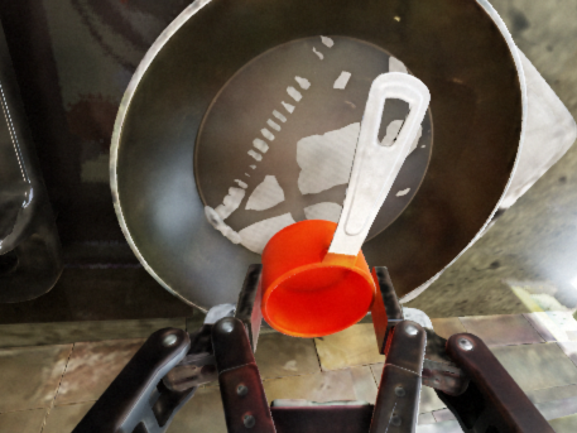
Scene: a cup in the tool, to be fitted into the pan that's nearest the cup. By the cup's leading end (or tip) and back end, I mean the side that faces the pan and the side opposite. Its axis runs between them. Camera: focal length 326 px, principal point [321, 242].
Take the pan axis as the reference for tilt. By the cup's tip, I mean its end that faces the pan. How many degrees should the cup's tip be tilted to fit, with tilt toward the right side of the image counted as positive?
-5°
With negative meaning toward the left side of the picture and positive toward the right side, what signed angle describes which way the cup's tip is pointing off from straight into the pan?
+5°
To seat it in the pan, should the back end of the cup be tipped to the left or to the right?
right
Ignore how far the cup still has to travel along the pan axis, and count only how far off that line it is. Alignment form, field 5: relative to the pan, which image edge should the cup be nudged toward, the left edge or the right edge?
Right edge
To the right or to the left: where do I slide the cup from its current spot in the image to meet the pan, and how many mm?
To the right, 23.1 mm
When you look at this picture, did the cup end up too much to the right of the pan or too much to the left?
left
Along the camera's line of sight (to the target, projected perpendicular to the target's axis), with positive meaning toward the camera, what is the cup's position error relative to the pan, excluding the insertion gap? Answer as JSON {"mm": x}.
{"mm": -16.2}
